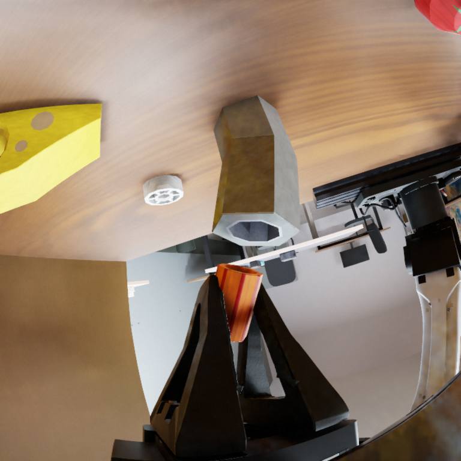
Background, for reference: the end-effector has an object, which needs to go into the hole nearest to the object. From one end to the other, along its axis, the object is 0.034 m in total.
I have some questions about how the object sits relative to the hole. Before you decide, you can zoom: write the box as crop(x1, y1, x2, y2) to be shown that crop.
crop(180, 190, 350, 360)
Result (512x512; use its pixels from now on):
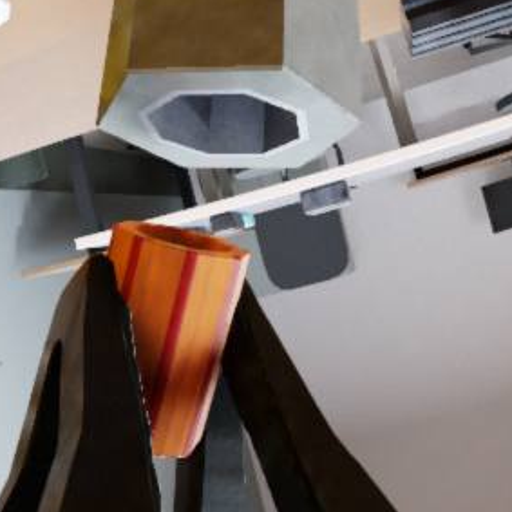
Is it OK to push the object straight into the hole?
No. Tilt the object's tail end 9° to the right and 23° nearer to the camera, pivoting on its leading end. Move the object 5.1 mm to the right and 10.3 mm nearer to the camera. Then guide it straight in.
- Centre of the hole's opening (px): [224, 126]
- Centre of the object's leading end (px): [183, 238]
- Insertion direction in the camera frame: [0.10, -0.91, 0.40]
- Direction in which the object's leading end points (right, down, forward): [0.23, -0.97, 0.00]
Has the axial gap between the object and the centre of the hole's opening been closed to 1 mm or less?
No
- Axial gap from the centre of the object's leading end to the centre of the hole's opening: 15.4 mm
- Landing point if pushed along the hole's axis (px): [191, 148]
